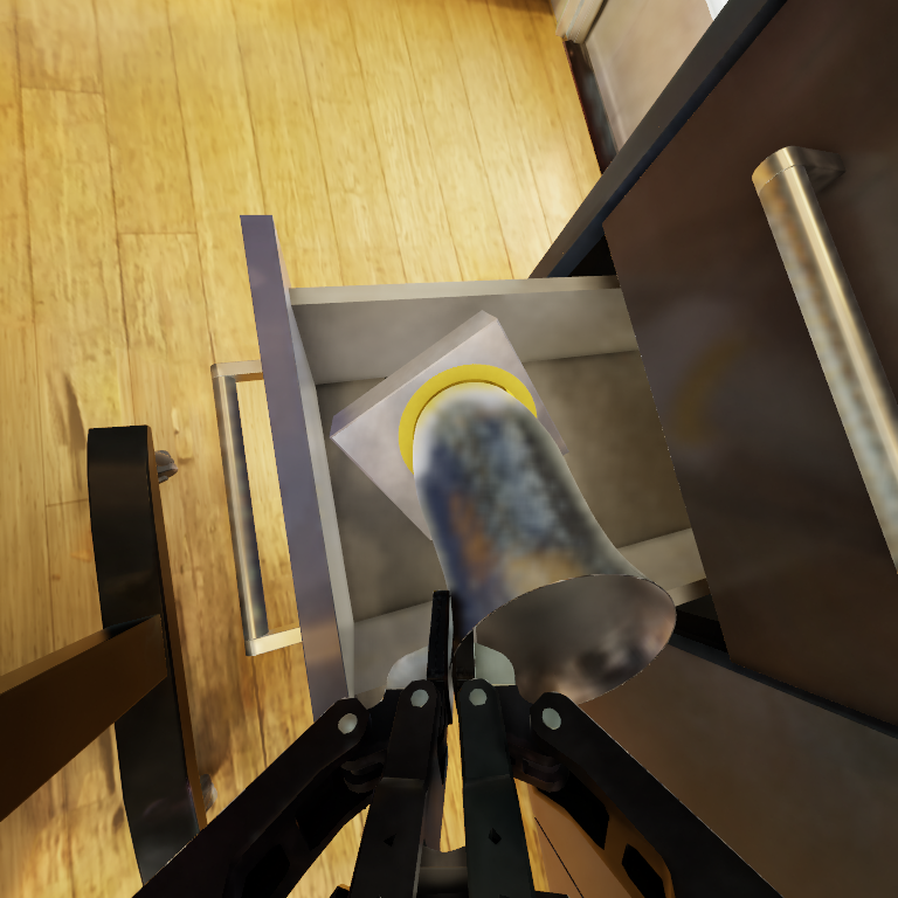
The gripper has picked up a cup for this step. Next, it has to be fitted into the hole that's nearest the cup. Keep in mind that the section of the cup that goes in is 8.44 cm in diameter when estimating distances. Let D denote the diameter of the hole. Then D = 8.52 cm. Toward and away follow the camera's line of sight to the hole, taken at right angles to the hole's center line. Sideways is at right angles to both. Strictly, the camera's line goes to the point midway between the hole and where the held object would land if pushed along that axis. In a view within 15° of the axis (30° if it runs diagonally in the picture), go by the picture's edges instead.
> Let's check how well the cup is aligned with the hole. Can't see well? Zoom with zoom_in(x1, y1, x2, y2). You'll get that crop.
zoom_in(340, 280, 770, 710)
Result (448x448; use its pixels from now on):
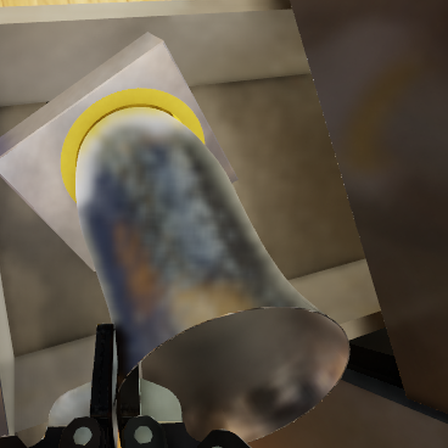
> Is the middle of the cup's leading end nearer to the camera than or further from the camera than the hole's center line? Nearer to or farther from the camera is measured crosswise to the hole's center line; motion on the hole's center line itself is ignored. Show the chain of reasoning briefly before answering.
Leading end at (135, 161), hole at (134, 161)
Gap along the axis ≈ 13.6 mm
Pushed straight in, it lands at (130, 153)
Its miss has a component of 9.3 px nearer to the camera
Scale that way ≈ 1.22 px/mm
Offset = 9.3 / 1.22 = 7.6 mm
Answer: Nearer
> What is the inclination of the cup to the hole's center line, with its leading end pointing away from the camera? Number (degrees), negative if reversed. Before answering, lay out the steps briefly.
If it were straight, the cup would be seen about 30° from end-on
It's seen about 31° from end-on
Its back end leans 31 - 30 = 1° further from the camera, so its leading end points nearer to the camera
Answer: -1
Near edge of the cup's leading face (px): (109, 114)
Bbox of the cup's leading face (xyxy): [77, 106, 190, 208]
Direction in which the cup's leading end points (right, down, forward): [-0.15, -0.51, 0.85]
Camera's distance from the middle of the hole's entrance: 27.7 cm
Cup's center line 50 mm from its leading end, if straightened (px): (156, 200)
